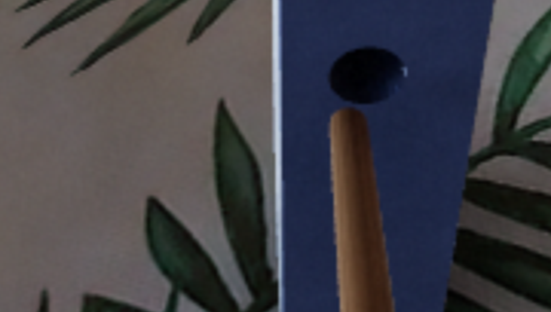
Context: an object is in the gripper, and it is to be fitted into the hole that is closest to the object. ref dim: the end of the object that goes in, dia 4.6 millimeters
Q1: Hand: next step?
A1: Move the object 0.0023 m right and 0.0017 m toward the camera. Then guide it straight in.
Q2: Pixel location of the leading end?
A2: x=347, y=116
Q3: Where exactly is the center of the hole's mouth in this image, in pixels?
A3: x=367, y=76
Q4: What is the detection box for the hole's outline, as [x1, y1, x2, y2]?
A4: [328, 47, 405, 104]
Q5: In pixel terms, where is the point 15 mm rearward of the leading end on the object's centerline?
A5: x=360, y=239
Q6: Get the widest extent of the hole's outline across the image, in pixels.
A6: 78 px
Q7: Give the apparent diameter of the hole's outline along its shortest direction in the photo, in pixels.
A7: 57 px
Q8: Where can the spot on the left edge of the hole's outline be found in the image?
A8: x=328, y=80
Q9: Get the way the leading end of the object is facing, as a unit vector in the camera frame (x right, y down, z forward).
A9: [-0.07, -0.74, 0.67]
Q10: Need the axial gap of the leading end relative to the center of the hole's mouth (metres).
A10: 0.0034 m
